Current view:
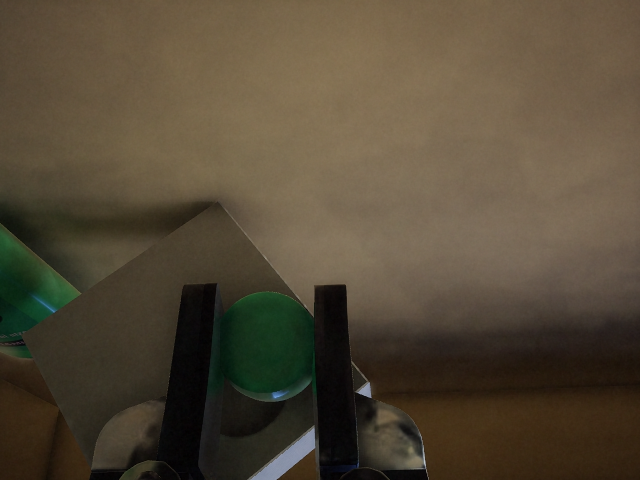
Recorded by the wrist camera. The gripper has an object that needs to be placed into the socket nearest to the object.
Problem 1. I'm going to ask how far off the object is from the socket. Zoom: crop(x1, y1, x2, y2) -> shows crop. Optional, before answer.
crop(170, 160, 490, 480)
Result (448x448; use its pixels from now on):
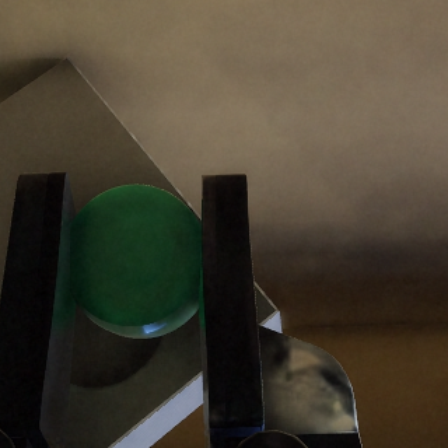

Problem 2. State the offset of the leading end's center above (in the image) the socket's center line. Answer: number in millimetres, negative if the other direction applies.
+5

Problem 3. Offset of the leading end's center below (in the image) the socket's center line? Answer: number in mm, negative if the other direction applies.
-5

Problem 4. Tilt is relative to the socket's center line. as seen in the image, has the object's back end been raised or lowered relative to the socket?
it's been lowered.

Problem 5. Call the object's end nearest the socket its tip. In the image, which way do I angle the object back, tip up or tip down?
Tip down

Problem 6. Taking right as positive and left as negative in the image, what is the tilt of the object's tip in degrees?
-5°
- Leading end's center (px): [142, 268]
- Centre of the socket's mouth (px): [99, 318]
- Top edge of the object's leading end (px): [144, 200]
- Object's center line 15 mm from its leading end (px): [132, 251]
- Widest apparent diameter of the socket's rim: 138 px
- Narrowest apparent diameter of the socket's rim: 126 px
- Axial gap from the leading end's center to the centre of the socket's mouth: 12 mm
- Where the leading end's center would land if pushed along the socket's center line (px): [153, 287]
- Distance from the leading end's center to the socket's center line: 11 mm
